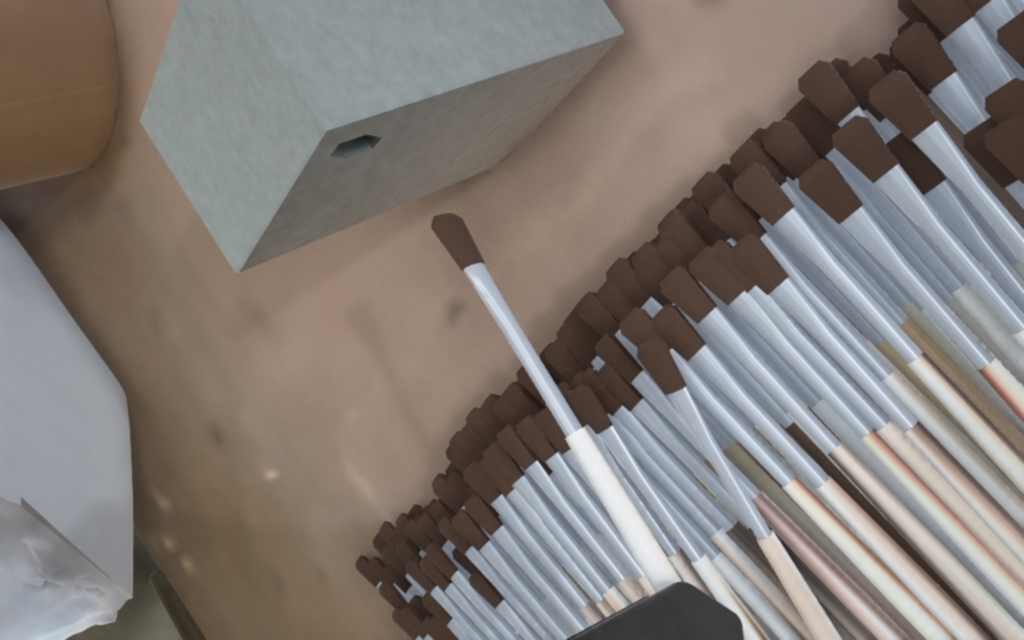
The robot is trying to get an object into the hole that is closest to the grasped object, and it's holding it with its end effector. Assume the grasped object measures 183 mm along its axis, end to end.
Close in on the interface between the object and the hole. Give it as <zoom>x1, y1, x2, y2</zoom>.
<zoom>270, 30, 560, 320</zoom>
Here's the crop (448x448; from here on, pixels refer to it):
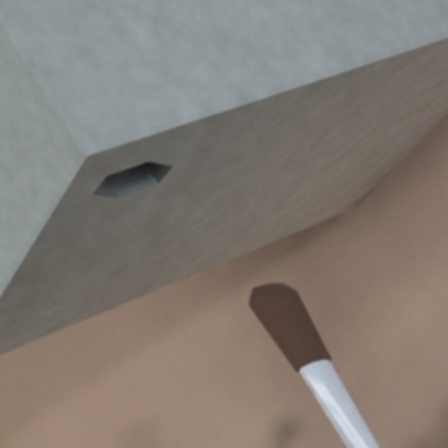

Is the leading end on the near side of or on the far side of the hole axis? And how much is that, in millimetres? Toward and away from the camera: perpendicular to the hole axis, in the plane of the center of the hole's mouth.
far side, 6.7 mm

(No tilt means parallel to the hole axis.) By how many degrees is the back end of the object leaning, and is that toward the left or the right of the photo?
2°, toward the left.

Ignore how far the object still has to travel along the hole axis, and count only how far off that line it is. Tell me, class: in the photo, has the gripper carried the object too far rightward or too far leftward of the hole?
It has carried it too far rightward.

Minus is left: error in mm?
5.4 mm

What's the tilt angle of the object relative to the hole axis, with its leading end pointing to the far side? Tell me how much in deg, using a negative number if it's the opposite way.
7

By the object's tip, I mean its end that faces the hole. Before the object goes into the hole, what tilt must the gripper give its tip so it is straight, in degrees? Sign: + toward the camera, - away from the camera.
+7°

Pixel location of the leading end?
(266, 286)

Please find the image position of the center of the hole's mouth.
(133, 180)

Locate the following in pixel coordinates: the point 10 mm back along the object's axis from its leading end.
(314, 365)

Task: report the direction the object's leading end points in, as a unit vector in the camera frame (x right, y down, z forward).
[-0.51, -0.84, 0.20]

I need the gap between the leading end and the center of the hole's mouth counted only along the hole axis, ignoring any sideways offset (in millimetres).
15.2 mm

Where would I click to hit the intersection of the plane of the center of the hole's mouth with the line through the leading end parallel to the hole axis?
(188, 168)

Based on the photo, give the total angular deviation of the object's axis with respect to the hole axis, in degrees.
7°
